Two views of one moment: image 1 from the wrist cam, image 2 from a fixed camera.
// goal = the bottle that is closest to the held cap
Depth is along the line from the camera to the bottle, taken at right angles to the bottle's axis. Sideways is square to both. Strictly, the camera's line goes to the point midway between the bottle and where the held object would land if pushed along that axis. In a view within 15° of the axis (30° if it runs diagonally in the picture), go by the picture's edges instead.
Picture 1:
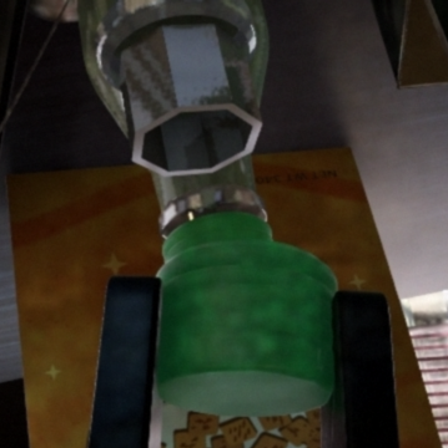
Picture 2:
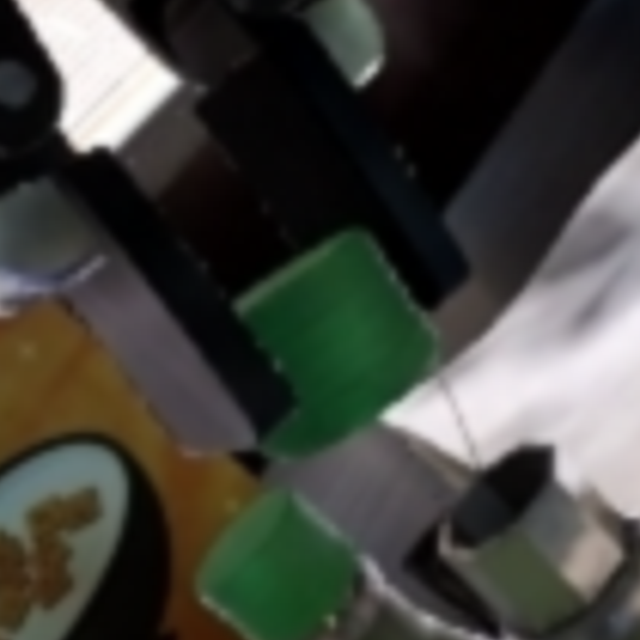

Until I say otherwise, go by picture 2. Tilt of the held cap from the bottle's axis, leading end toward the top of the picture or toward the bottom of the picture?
Down

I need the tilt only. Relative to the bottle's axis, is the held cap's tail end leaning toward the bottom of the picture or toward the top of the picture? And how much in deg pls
12 degrees up

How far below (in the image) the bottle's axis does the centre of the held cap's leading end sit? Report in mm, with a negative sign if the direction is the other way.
4

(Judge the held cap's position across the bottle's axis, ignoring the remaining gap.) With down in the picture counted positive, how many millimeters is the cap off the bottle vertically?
4 mm

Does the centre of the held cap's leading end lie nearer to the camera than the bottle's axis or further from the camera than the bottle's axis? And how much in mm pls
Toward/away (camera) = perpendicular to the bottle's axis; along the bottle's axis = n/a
1 mm further

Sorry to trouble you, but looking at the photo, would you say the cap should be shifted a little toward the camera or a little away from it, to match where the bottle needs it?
toward
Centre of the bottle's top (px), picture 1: (196, 142)
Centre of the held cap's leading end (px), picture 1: (246, 273)
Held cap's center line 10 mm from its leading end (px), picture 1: (244, 339)
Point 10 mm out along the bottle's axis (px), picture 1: (208, 199)
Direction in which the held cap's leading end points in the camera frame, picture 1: [0.03, -0.90, 0.43]
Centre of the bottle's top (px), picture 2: (496, 498)
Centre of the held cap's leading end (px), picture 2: (357, 406)
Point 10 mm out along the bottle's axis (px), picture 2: (446, 445)
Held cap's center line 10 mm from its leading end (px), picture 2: (311, 338)
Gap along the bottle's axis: 21 mm
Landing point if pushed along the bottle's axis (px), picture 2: (471, 520)
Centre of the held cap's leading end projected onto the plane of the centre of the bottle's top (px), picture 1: (218, 147)
